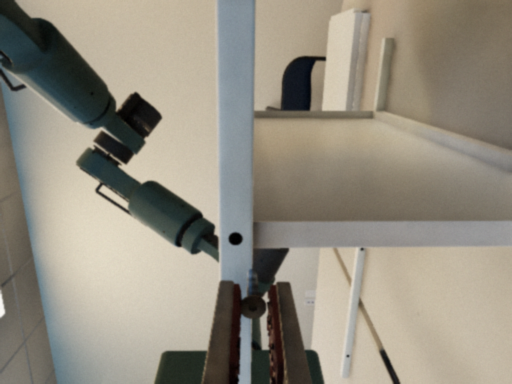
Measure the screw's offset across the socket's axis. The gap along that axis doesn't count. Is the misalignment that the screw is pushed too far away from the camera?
Yes
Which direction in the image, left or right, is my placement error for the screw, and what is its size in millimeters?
Right, 7.5 mm
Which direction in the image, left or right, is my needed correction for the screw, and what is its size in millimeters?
Left, 7.5 mm
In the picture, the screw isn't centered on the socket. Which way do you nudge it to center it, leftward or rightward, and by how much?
Leftward, 7.5 mm
